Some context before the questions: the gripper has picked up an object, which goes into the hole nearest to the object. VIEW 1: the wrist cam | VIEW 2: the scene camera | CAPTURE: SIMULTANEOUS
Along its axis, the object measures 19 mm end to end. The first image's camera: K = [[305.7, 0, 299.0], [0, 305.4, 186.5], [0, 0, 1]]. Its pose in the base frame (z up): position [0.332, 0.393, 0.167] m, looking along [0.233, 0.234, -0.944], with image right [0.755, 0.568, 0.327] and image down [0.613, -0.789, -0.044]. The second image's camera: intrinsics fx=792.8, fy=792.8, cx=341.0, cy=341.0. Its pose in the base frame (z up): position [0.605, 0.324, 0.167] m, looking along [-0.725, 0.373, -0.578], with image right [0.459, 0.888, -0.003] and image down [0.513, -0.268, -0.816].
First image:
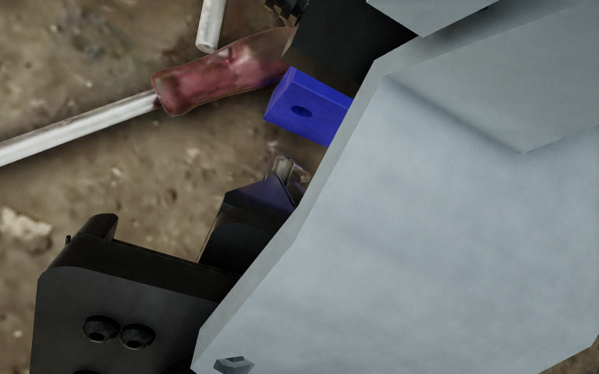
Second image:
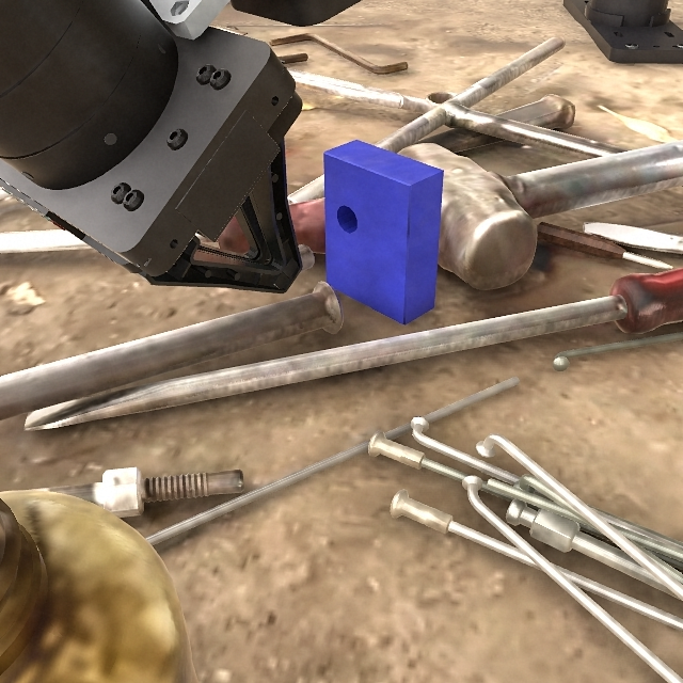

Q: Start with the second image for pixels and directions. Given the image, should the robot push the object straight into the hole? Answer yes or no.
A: No. Move the object 6 mm up in the image and 2 mm toward the camera. Then slide it straight in.
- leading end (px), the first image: (286, 158)
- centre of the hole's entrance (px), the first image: (301, 111)
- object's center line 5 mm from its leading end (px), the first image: (283, 167)
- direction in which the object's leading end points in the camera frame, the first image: [0.32, -0.93, 0.16]
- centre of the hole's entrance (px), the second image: (347, 219)
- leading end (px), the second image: (307, 255)
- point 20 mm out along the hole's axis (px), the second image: (311, 235)
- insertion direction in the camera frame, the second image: [0.71, -0.41, 0.57]
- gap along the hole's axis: 25 mm
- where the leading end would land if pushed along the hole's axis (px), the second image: (350, 234)
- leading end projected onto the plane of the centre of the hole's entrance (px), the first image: (301, 116)
